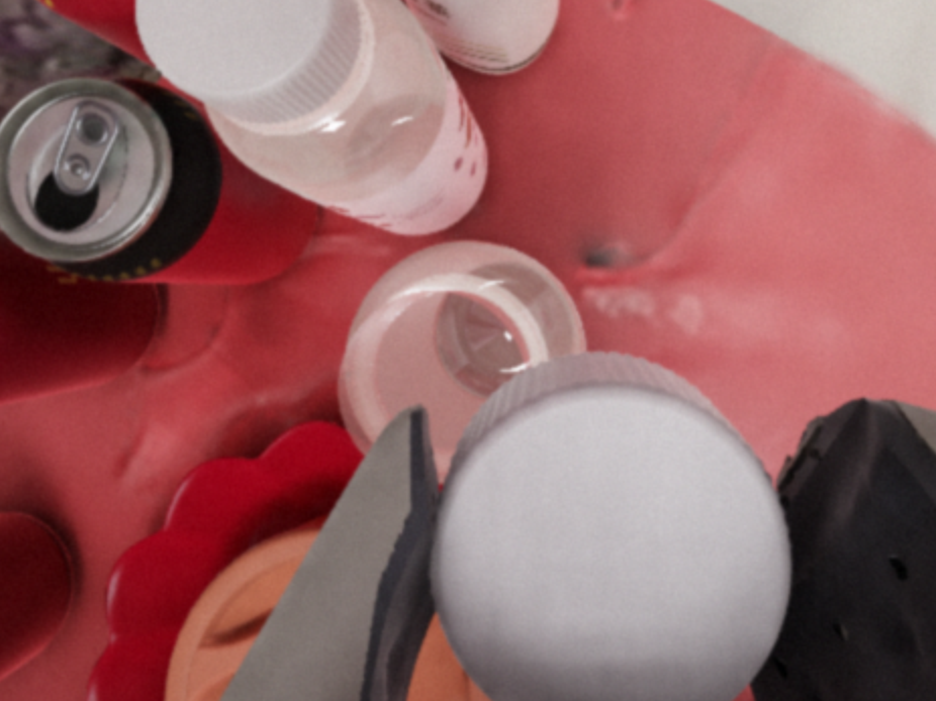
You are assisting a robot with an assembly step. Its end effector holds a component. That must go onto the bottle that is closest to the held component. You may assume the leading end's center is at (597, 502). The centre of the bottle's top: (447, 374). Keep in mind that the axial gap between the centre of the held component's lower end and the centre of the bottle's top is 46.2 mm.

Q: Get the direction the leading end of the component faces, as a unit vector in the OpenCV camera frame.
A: [0.01, 0.01, 1.00]
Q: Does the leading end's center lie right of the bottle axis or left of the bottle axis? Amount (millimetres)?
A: Right, 29.4 mm
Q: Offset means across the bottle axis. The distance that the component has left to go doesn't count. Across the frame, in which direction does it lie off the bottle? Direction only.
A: right
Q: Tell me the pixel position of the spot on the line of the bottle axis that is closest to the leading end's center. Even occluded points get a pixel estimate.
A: (390, 417)
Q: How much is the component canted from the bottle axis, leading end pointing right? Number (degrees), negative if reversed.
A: -2
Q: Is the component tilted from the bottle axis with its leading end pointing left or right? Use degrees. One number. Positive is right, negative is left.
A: -2
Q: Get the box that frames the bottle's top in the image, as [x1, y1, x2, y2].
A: [351, 278, 543, 473]
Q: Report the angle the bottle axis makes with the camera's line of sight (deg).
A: 12°
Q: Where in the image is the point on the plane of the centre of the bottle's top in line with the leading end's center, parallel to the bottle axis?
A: (584, 430)
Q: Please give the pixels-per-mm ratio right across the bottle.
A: 4.6
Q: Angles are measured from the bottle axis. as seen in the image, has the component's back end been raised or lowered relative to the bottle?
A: it's been lowered.
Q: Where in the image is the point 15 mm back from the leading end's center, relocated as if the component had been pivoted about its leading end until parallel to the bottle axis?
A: (605, 545)
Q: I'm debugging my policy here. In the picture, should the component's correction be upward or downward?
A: Upward
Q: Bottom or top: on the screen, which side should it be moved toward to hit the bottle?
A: top
